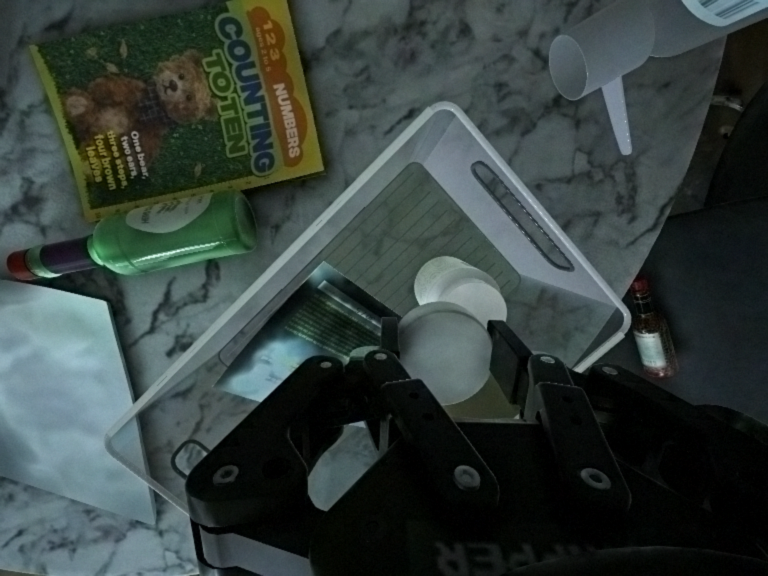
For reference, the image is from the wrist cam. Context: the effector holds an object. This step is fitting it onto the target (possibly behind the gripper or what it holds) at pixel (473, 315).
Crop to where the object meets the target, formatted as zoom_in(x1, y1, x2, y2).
zoom_in(270, 180, 560, 470)
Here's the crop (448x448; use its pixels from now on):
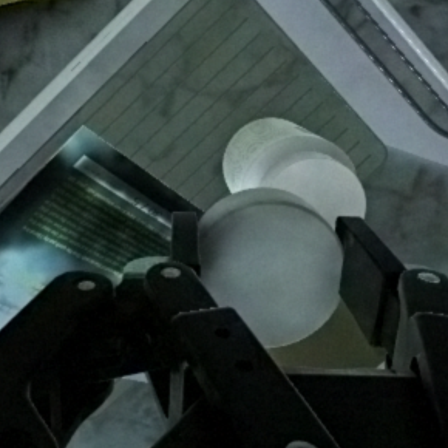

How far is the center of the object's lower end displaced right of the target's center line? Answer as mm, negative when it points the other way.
-28.2

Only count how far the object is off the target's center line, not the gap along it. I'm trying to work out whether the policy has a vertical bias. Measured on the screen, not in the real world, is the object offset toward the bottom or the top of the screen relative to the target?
Bottom

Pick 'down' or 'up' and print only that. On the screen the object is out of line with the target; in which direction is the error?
down
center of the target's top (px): (314, 209)
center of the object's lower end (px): (259, 257)
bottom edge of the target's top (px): (311, 258)
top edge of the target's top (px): (317, 157)
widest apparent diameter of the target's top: 106 px
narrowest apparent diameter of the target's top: 97 px
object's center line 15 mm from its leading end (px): (268, 276)
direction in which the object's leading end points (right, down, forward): [-0.01, -0.22, 0.98]
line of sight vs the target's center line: 22°
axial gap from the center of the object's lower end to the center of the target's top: 37.7 mm
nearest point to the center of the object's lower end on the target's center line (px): (347, 241)
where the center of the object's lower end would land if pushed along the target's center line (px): (242, 222)
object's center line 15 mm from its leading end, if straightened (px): (268, 276)
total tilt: 1°
